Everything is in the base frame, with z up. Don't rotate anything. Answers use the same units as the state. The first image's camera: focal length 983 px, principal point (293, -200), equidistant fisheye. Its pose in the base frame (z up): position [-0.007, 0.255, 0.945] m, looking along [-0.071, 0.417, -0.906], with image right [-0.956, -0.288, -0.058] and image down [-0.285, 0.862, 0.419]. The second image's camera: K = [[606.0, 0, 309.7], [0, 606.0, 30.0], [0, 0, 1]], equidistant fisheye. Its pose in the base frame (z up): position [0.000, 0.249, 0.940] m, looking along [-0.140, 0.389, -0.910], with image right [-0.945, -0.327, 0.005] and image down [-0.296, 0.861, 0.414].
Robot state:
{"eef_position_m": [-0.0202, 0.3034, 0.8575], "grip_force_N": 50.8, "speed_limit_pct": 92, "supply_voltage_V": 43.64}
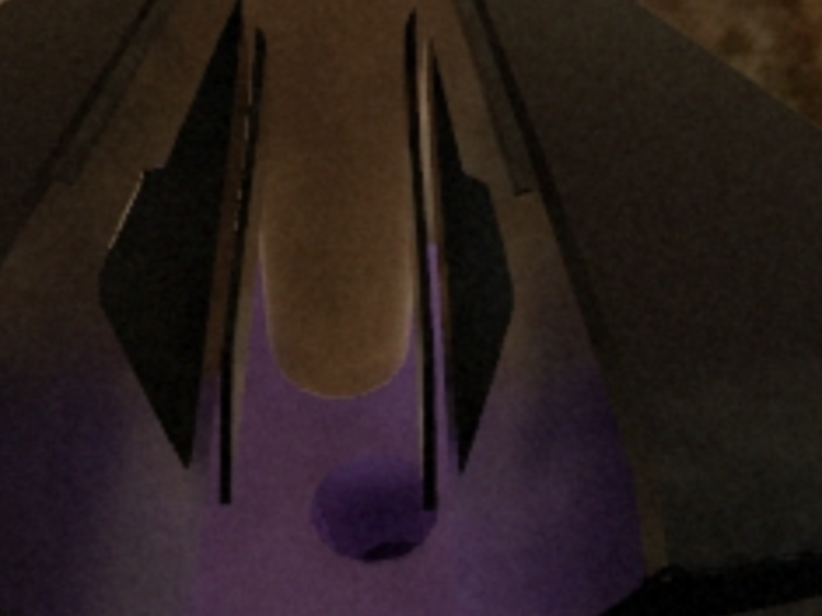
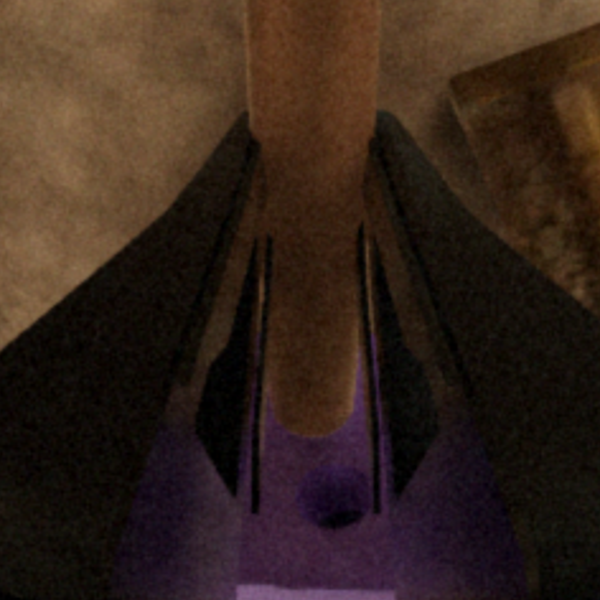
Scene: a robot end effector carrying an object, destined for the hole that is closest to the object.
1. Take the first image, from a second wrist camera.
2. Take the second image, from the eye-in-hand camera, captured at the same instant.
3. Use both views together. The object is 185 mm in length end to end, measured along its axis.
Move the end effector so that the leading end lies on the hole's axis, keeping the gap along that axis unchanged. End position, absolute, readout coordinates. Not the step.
[-0.0218, 0.3026, 0.8680]

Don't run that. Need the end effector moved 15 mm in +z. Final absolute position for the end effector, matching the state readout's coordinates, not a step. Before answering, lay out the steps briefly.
Now at [-0.0202, 0.3034, 0.8575]
Move by [0.0000, 0.0000, 0.0150]
x: -0.0202 + 0.0000 = -0.0202
y: 0.3034 + 0.0000 = 0.3034
z: 0.8575 + 0.0150 = 0.8725
So: [-0.0202, 0.3034, 0.8725]
